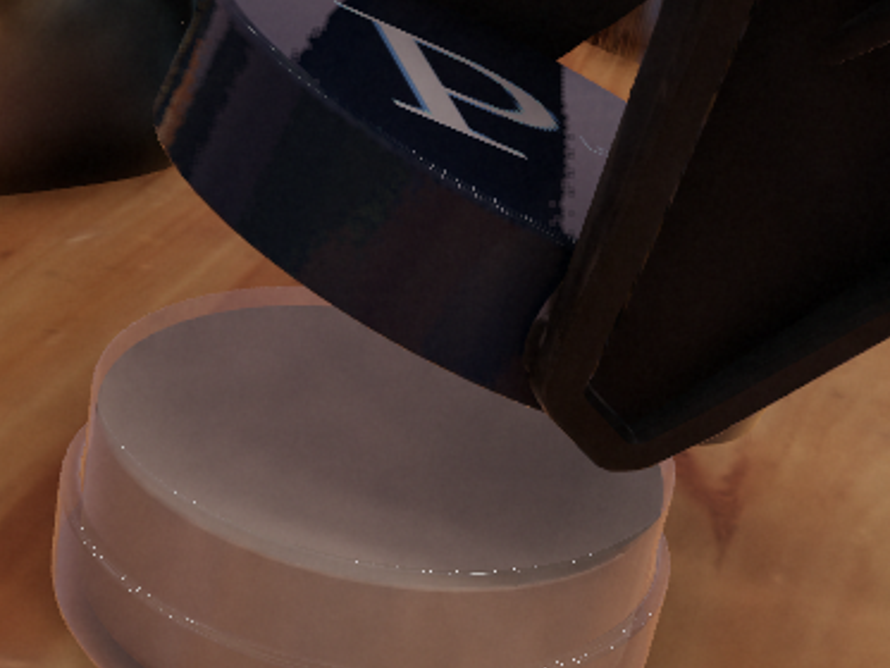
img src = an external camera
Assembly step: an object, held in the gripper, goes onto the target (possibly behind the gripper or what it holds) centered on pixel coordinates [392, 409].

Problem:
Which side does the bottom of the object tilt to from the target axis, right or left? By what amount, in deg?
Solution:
Left, 16°
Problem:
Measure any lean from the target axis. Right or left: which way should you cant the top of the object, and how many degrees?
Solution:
Left, 16 degrees
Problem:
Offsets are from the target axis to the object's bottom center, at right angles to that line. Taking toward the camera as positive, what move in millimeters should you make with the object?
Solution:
3.2 mm
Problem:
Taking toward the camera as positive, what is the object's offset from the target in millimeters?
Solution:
-3.2 mm
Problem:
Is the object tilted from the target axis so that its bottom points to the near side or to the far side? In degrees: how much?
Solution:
Near side, 3°
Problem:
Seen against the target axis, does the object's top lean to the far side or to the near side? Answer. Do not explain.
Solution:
Far side
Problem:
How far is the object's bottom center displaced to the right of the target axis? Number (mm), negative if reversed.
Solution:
4.2
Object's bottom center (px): (469, 248)
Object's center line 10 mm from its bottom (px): (518, 158)
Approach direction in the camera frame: [-0.21, 0.88, 0.42]
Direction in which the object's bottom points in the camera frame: [-0.47, 0.82, 0.33]
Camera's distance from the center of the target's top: 16.8 cm
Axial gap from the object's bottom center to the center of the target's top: 16.9 mm
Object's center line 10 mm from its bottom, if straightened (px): (490, 149)
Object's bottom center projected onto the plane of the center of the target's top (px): (437, 403)
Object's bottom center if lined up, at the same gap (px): (423, 251)
